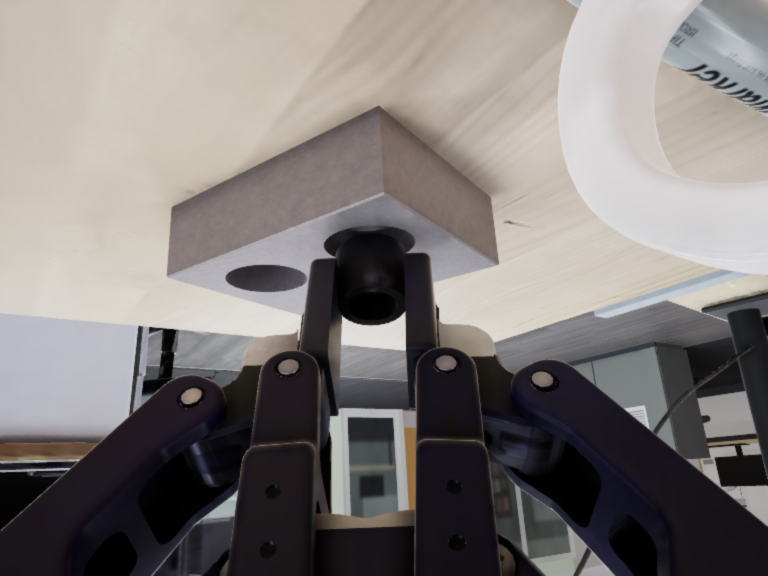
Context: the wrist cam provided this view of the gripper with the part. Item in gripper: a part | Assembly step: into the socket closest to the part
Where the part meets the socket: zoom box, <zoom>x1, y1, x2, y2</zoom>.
<zoom>310, 200, 480, 370</zoom>
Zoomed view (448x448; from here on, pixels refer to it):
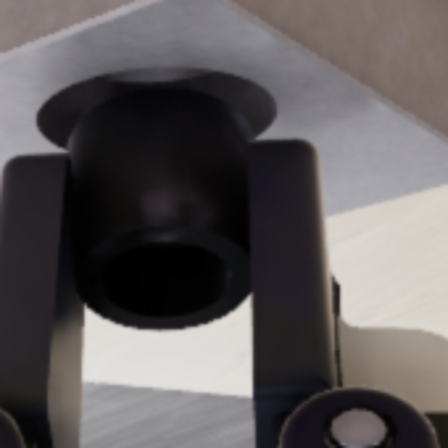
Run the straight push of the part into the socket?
No. Tilt the part's tail end 19° to the far side, pivoting on its leading end. Then slide it straight in.
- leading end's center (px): [161, 151]
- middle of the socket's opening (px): [157, 118]
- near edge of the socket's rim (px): [154, 66]
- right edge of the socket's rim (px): [278, 112]
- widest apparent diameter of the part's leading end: 189 px
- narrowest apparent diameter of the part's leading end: 121 px
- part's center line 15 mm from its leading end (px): [164, 264]
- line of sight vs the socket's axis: 67°
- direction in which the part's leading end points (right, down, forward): [-0.03, -0.79, 0.61]
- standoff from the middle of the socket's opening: 3.6 mm
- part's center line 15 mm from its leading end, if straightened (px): [168, 285]
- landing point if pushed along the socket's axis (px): [160, 120]
